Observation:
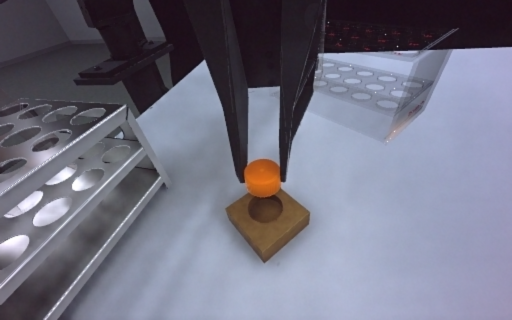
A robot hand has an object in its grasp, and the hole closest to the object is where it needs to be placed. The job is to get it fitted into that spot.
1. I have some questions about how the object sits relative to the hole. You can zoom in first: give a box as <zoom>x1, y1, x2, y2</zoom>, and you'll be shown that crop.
<zoom>200, 140, 300, 240</zoom>
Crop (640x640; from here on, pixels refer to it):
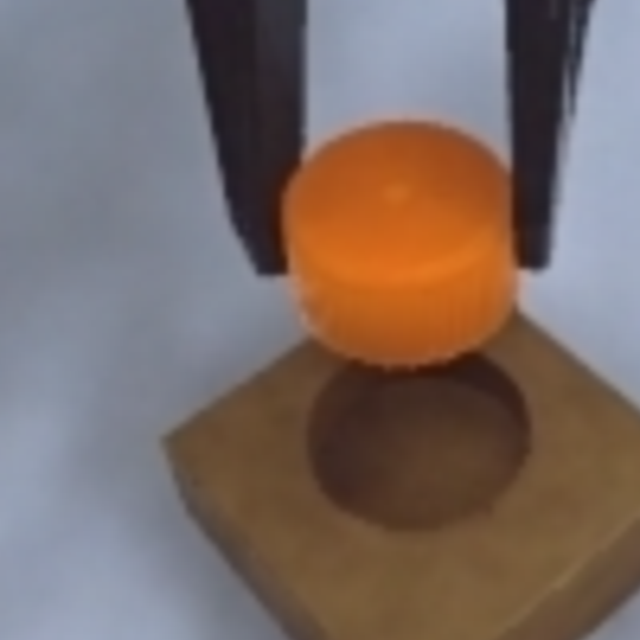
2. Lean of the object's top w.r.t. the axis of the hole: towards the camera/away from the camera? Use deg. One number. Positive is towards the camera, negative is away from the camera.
-1
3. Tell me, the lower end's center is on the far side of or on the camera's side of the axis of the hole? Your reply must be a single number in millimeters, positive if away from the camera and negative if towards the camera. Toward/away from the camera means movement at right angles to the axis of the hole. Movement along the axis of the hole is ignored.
2
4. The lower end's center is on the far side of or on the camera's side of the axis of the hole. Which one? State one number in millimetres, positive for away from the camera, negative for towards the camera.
2
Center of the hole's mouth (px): (417, 429)
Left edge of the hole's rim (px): (305, 446)
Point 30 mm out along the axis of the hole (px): (385, 228)
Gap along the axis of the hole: 21 mm
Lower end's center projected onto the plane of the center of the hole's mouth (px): (426, 411)
